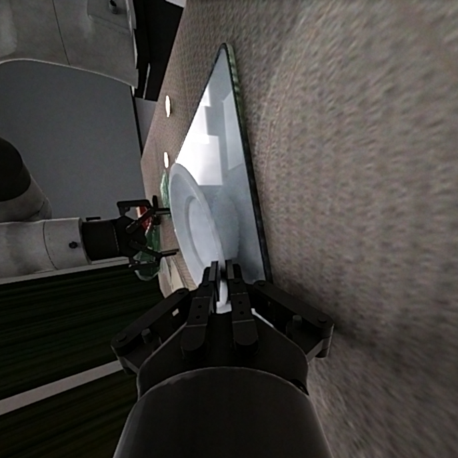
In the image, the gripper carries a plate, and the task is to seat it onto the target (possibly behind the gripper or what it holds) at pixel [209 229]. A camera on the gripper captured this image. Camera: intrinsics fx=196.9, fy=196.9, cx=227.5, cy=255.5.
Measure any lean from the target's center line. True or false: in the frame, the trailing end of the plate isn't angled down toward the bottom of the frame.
False

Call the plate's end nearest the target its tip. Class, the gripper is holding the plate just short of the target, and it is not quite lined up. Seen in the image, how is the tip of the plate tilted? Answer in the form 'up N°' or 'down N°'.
up 8°

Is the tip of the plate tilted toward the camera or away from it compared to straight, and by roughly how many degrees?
Toward the camera, 2°

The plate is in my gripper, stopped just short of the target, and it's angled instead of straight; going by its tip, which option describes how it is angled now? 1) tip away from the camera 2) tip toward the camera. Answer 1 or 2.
2

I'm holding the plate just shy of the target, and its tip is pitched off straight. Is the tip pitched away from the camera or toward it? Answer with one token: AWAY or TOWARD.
TOWARD

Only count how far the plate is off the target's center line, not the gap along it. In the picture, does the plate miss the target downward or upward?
It misses downward in the picture.

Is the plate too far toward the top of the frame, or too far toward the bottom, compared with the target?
Too far toward the bottom
